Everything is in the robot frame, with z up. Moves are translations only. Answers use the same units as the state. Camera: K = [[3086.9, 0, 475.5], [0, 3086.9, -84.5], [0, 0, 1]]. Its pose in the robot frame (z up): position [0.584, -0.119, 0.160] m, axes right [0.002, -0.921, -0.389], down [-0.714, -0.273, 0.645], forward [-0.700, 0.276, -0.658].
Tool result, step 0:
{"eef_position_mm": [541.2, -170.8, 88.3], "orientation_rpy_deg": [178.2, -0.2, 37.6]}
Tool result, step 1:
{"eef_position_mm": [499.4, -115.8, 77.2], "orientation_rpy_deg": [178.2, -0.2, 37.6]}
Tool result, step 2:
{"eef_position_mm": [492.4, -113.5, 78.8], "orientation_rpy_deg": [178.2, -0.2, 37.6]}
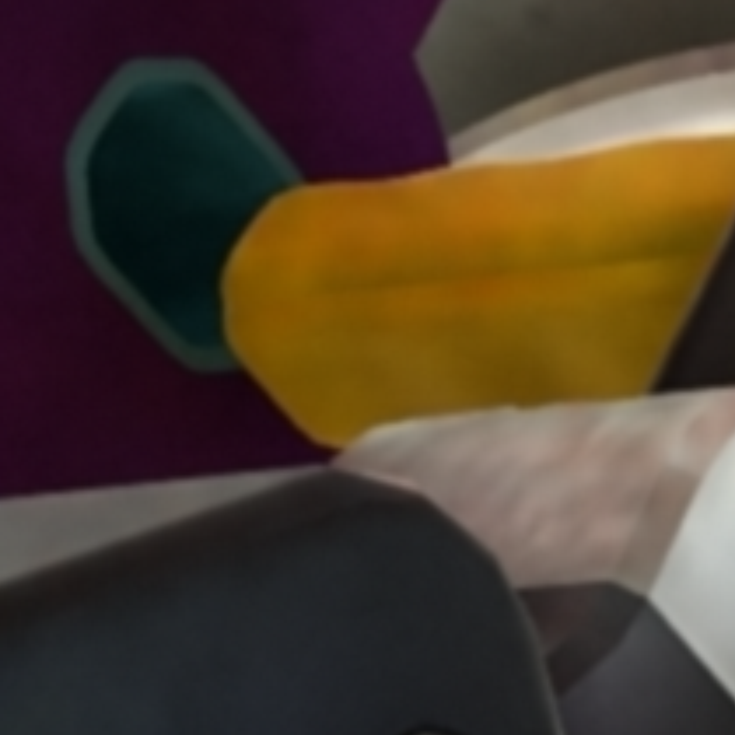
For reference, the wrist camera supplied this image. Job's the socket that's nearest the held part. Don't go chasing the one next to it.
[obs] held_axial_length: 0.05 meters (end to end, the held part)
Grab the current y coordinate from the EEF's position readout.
-113.5 mm
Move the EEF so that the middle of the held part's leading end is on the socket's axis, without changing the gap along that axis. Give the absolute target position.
[496.2, -110.4, 74.7]
